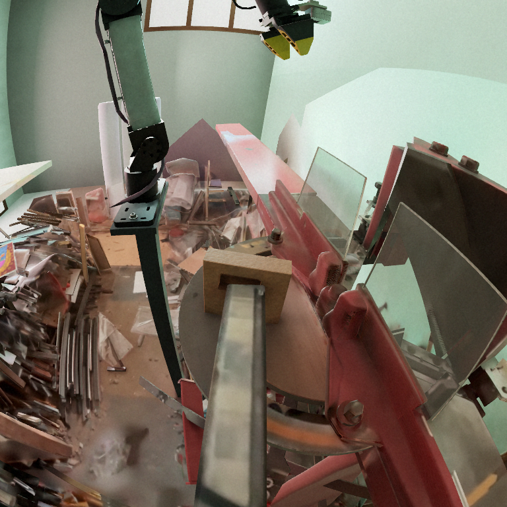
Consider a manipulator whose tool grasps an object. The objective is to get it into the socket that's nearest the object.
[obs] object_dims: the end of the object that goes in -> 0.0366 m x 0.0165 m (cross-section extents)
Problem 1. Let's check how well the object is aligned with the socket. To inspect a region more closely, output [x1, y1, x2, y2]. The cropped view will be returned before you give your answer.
[160, 240, 350, 430]
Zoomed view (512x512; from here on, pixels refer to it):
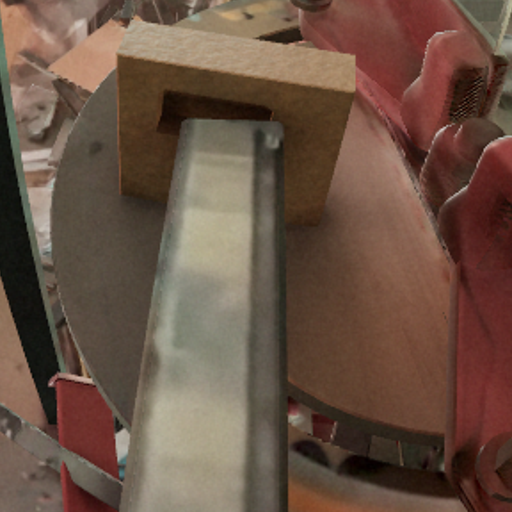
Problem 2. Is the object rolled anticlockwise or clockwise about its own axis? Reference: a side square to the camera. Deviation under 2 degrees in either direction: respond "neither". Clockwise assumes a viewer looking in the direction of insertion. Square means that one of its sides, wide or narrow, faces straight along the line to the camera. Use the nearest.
Clockwise
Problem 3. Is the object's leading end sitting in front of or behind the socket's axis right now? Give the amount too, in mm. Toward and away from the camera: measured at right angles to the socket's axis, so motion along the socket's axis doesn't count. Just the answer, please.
Behind, 1.3 mm
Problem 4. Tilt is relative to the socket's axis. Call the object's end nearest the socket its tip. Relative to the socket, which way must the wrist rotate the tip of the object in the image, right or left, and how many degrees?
Right, 8 degrees
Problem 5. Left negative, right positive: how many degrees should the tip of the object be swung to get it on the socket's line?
8°
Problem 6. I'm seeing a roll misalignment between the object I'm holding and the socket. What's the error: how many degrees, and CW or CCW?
2° CCW
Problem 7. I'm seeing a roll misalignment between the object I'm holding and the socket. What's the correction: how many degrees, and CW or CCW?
2° CW
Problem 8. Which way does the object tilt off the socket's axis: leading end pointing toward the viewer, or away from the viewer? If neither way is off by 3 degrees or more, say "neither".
Away
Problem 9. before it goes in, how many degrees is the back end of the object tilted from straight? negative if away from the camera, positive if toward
+5°
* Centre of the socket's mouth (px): [212, 120]
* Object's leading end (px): [231, 137]
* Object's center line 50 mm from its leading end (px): [234, 244]
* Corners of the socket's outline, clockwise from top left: [156, 88], [273, 107], [266, 150], [155, 132]
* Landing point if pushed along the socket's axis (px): [233, 127]
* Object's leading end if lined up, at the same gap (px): [210, 130]
